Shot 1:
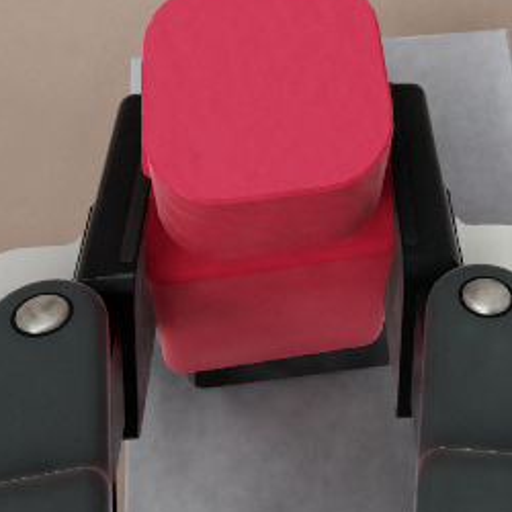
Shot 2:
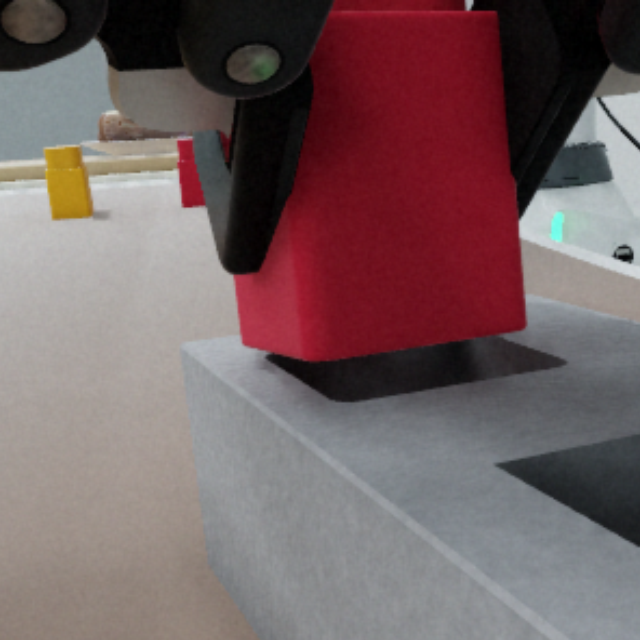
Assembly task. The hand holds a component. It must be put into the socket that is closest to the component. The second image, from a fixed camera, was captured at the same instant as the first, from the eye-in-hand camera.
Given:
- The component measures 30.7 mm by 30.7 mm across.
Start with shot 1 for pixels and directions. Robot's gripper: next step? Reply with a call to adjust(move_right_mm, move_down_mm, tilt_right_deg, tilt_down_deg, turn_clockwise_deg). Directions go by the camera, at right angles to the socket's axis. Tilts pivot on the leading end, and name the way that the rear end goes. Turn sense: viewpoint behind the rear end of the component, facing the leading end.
adjust(4.1, 0.0, 0, 6, 2)

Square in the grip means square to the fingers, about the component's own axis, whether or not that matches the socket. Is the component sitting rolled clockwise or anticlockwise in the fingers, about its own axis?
anticlockwise
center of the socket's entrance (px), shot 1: (294, 254)
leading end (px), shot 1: (267, 248)
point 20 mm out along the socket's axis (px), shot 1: (297, 221)
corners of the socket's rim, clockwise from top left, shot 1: (181, 155), (390, 136), (416, 361), (184, 391)
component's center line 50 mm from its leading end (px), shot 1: (267, 99)
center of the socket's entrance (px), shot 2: (409, 359)
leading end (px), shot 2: (379, 338)
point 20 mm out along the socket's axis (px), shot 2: (400, 209)
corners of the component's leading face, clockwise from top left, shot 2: (236, 345), (429, 318), (536, 329), (312, 364)
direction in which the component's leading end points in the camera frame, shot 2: [0.09, 0.97, 0.23]
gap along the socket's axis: 3 mm
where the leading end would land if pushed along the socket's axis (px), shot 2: (380, 362)
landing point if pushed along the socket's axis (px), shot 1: (267, 253)

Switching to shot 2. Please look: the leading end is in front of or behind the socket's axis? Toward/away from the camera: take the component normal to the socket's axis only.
in front
